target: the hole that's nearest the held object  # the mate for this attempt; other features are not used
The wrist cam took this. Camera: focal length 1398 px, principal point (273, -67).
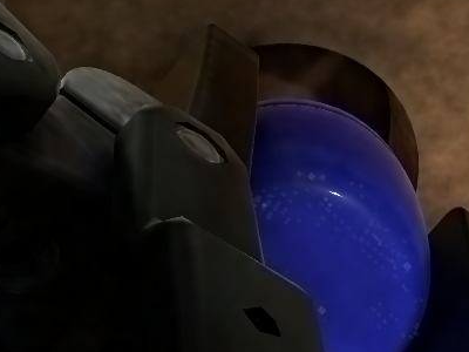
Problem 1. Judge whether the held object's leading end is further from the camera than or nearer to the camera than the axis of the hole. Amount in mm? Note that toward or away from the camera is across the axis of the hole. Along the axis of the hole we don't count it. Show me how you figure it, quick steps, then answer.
Leading end at (287, 209), hole at (276, 182)
Gap along the axis ≈ 7.4 mm
Pushed straight in, it lands at (276, 181)
Its miss has a component of 0.4 px nearer to the camera
Scale that way ≈ 7.21 px/mm
Offset = 0.4 / 7.21 = 0.1 mm
Answer: 0.1 mm nearer
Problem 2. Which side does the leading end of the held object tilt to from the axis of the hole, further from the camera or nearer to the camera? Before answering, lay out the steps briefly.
Leading end at (287, 209)
10 mm back along its center line: (287, 245)
If it were straight, that would be at (303, 251)
The difference has a component of 10.5 px nearer to the camera
At about 7.83 px/mm, that's 10.5 / 7.83 = 1.3 mm
Its back end leans asin(1.3 / 10) = 7° that way, so its leading end points further from the camera
Answer: Further
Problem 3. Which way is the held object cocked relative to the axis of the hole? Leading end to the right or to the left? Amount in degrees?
8 degrees right
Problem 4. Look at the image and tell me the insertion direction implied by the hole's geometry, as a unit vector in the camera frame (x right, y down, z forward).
[-0.17, -0.28, 0.94]
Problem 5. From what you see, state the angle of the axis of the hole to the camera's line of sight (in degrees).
28
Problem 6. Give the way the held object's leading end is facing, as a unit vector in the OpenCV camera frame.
[0.01, -0.21, 0.98]
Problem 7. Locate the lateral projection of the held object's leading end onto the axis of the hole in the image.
(287, 210)
